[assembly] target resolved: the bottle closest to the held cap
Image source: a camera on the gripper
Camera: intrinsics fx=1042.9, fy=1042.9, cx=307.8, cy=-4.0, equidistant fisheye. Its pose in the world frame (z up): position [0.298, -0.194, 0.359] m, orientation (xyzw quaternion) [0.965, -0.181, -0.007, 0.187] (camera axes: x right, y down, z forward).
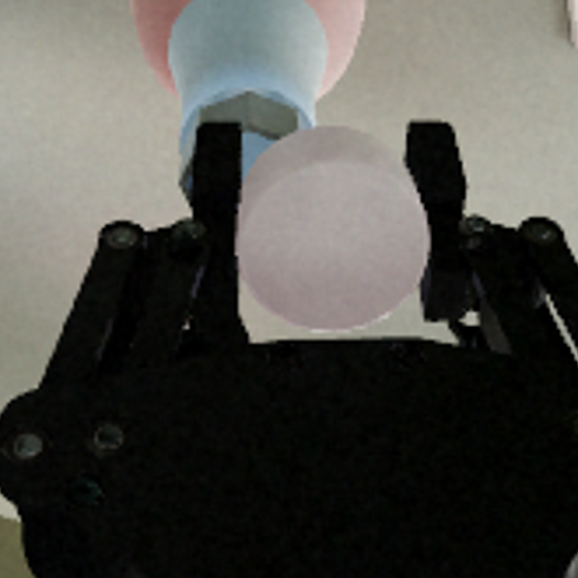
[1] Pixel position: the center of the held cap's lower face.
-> (327, 210)

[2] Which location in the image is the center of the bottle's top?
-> (248, 185)

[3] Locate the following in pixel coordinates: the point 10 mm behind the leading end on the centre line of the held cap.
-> (331, 234)

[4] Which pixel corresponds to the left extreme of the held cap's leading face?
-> (237, 216)

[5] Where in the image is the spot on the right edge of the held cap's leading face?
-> (417, 203)

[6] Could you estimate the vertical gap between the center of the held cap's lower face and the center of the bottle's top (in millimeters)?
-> 11.6

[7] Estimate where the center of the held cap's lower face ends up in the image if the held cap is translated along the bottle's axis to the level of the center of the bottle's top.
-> (323, 174)

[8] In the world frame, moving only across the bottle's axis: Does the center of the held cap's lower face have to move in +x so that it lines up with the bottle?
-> No

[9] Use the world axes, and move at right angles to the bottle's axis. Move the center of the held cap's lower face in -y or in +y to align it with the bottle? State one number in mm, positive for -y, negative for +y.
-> -3.0

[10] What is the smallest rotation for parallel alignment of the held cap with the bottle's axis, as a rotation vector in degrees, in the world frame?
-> [10, -3, 0]

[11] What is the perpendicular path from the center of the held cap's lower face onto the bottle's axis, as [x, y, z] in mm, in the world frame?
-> [-13.0, 3.0, 0.0]

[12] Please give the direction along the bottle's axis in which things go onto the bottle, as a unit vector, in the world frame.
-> [0.00, 0.00, -1.00]

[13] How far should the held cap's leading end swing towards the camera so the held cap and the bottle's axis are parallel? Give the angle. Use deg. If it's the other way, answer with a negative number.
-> 10.8
